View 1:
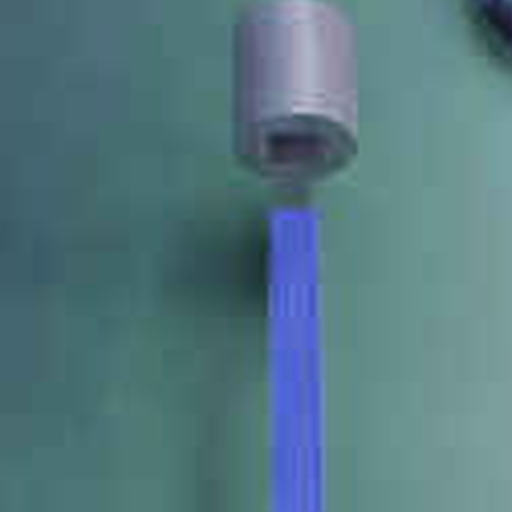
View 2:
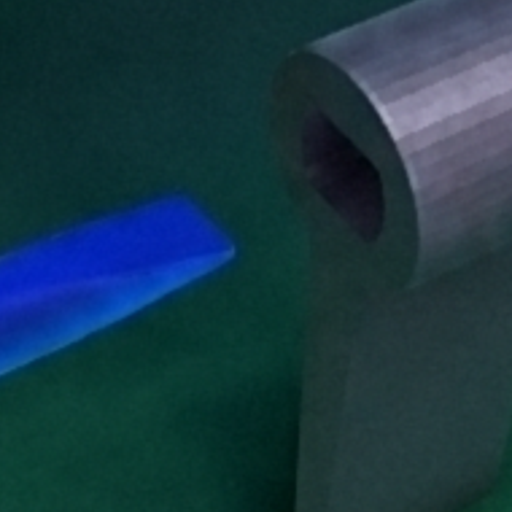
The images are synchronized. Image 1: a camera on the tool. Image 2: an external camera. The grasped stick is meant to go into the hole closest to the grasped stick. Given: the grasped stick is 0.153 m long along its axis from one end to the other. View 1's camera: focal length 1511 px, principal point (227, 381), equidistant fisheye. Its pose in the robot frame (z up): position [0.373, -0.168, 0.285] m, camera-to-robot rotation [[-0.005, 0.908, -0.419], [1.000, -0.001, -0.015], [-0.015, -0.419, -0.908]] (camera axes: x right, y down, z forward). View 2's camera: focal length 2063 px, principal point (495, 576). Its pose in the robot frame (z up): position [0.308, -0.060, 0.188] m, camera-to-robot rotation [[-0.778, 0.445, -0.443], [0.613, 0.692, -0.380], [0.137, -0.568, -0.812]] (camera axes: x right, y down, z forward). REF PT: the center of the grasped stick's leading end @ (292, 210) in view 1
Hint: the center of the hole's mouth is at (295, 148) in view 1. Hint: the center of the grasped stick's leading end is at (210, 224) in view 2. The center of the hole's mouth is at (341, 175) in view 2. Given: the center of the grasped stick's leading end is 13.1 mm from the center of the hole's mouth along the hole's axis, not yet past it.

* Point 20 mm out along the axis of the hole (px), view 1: (297, 245)
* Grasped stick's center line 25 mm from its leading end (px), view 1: (295, 339)
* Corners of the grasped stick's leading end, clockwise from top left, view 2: (182, 190), (238, 246), (238, 258), (182, 202)
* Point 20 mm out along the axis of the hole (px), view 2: (144, 263)
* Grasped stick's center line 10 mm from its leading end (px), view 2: (106, 269)
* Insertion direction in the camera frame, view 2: [0.78, -0.45, 0.44]
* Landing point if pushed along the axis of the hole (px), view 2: (337, 167)
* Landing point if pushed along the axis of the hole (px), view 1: (291, 146)
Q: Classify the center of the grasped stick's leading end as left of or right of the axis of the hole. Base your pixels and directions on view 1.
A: Left
